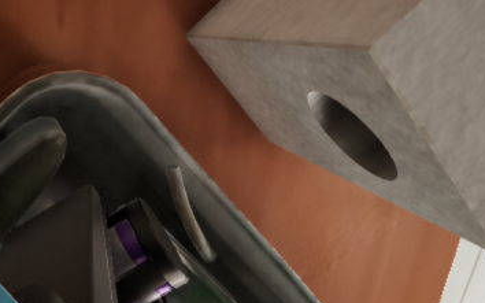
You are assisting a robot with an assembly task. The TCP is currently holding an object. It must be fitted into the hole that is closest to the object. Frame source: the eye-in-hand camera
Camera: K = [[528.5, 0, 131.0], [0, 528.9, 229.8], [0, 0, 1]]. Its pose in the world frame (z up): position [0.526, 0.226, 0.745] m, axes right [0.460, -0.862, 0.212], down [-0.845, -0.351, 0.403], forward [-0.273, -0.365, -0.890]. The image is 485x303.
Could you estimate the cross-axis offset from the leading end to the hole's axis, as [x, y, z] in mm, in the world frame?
[-2.6, -7.1, 7.4]

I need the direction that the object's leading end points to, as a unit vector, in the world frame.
[0.86, -0.50, 0.10]

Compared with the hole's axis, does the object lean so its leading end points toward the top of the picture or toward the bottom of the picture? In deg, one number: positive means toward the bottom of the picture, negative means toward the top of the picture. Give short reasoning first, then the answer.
Leading end at (164, 238)
10 mm back along its center line: (126, 260)
If it were straight, that would be at (131, 268)
The difference has a component of 8.9 px toward the top of the picture
At about 4.47 px/mm, that's 8.9 / 4.47 = 2.0 mm
Its rear end leans asin(2.0 / 10) = 12° that way, so its leading end points toward the bottom of the picture
Final answer: 12

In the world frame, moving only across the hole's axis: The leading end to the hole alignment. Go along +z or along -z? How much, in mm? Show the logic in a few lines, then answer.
Move toward the bottom of the picture ≈ 10.3 mm, along [-0.29, -0.80, 0.53]
Move to the far side ≈ -2.4 mm, along [-0.18, -0.49, -0.85]
z: 10.3 × 0.53 + -2.4 × -0.85 = 7.5 mm
Final answer: +z, 7.5 mm

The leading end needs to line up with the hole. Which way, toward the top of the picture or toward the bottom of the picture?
down

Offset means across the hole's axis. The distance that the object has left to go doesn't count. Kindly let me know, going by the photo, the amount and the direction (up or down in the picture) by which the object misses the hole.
Up, 10.3 mm

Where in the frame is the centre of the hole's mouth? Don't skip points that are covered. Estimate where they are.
(350, 136)

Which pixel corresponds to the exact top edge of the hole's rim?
(308, 93)

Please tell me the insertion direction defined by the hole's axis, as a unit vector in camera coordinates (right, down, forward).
[0.73, -0.67, -0.13]

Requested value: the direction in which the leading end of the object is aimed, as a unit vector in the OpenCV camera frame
[0.85, -0.51, -0.15]

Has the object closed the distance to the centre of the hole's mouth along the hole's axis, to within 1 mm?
no

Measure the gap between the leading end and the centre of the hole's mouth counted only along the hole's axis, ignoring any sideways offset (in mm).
42.4 mm

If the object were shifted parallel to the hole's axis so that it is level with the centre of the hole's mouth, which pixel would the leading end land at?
(313, 102)
